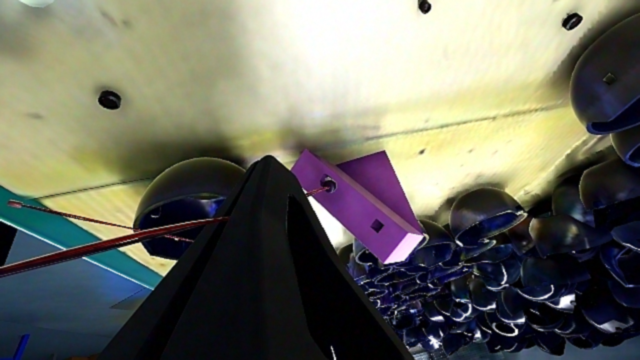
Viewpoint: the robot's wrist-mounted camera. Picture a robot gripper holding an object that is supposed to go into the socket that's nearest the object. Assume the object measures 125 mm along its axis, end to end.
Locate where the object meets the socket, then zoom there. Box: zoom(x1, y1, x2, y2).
zoom(270, 130, 370, 230)
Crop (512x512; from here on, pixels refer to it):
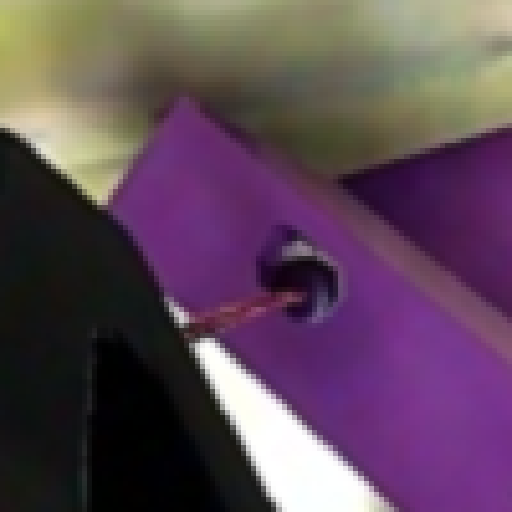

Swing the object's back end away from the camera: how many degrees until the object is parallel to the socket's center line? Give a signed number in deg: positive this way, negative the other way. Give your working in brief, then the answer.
Leading end at (313,282)
30 mm back along its center line: (213,309)
If it were straight, that would be at (139,209)
The difference has a component of 94.7 px toward the camera
At about 11.06 px/mm, that's 94.7 / 11.06 = 8.6 mm
Its back end leans asin(8.6 / 30) = 17° that way, so its leading end points away from the camera
=> 17

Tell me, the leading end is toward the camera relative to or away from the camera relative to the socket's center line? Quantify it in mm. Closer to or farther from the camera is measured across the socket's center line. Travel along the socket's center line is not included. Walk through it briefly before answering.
Leading end at (313,282), socket at (285,265)
Gap along the axis ≈ 3.7 mm
Pushed straight in, it lands at (330,289)
Its miss has a component of 51.0 px toward the camera
Scale that way ≈ 9.06 px/mm
Offset = 51.0 / 9.06 = 5.6 mm
=> 5.6 mm toward

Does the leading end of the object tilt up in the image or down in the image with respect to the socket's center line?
up

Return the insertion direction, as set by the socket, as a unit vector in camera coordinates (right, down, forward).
[0.47, 0.20, 0.86]

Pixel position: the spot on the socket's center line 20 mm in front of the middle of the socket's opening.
(178,219)

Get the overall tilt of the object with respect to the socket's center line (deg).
19
